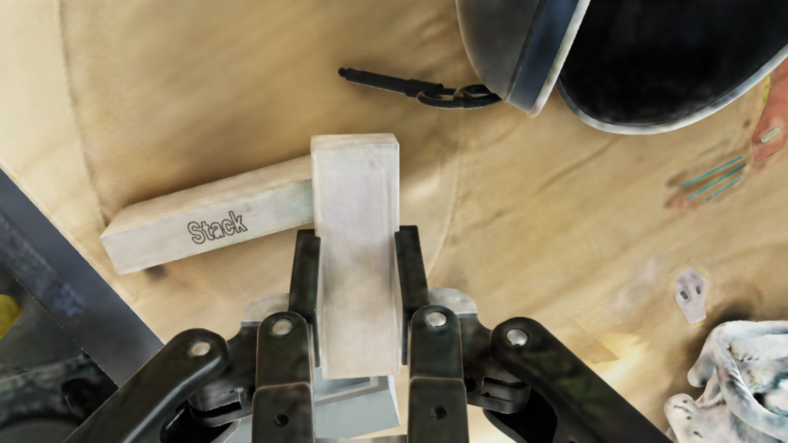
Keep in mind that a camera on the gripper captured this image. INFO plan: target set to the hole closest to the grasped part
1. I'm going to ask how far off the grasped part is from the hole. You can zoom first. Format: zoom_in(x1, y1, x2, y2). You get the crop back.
zoom_in(250, 33, 660, 443)
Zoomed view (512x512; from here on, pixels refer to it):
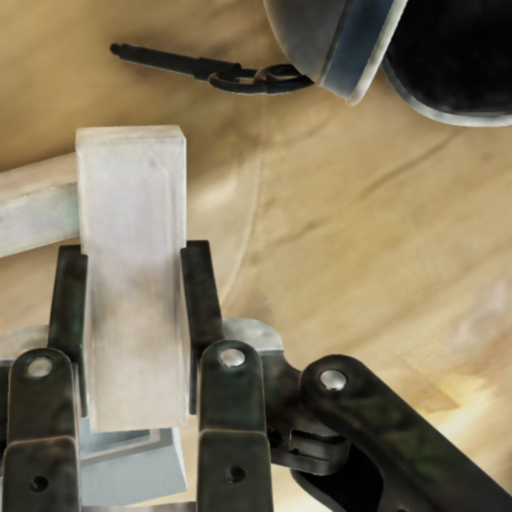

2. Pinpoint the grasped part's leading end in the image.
(137, 415)

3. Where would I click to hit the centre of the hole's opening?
(104, 431)

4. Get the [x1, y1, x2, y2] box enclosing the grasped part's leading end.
[90, 397, 187, 434]

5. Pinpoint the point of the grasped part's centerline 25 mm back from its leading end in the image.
(134, 329)

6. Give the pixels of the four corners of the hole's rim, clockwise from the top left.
(61, 424), (147, 403), (150, 439), (59, 461)

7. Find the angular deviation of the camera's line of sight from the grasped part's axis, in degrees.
57

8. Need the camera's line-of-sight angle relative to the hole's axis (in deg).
53

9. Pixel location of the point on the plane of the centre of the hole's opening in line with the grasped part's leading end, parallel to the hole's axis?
(149, 453)

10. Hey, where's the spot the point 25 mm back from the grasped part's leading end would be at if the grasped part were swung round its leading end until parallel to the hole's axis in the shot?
(113, 336)

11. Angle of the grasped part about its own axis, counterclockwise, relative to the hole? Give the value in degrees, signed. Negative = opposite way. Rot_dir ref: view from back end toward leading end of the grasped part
2

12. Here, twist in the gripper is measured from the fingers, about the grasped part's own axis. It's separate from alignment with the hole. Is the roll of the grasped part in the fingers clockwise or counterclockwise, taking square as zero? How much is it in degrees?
3 degrees counterclockwise

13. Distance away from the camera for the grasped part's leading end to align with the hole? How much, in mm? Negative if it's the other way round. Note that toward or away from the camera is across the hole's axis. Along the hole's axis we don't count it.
15.5

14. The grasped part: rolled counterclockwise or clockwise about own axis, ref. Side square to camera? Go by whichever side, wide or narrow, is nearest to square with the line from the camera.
Counterclockwise

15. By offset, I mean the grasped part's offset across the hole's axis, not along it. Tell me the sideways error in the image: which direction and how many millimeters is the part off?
Right, 9.8 mm

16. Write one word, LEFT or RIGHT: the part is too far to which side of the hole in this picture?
RIGHT

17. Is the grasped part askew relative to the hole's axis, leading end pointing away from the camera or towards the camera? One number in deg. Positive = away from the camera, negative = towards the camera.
-3

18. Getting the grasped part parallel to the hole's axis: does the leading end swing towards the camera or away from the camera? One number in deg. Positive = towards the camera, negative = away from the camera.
-3

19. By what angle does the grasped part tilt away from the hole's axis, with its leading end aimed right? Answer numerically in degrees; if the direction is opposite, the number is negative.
-13

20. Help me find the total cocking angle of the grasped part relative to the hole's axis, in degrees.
14
